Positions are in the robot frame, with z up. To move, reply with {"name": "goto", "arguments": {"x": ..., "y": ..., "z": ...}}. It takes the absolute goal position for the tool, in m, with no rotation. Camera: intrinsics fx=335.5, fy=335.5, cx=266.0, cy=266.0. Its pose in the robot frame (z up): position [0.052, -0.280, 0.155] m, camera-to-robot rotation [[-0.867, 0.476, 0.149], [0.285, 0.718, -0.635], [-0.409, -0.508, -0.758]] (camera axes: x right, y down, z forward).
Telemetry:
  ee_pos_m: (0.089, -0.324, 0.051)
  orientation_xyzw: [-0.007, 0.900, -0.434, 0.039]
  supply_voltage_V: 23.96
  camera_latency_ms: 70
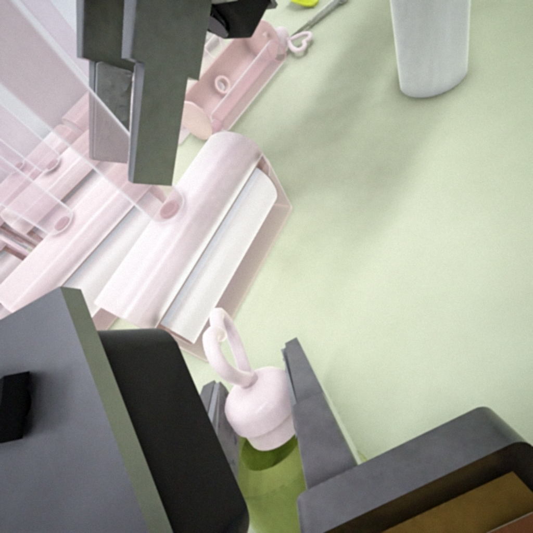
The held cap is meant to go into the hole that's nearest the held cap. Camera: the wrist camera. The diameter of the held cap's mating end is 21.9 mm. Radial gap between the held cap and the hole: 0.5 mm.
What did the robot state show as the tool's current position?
(0.089, -0.324, 0.051)

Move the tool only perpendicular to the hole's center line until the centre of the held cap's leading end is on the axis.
{"name": "goto", "arguments": {"x": 0.094, "y": -0.326, "z": 0.049}}
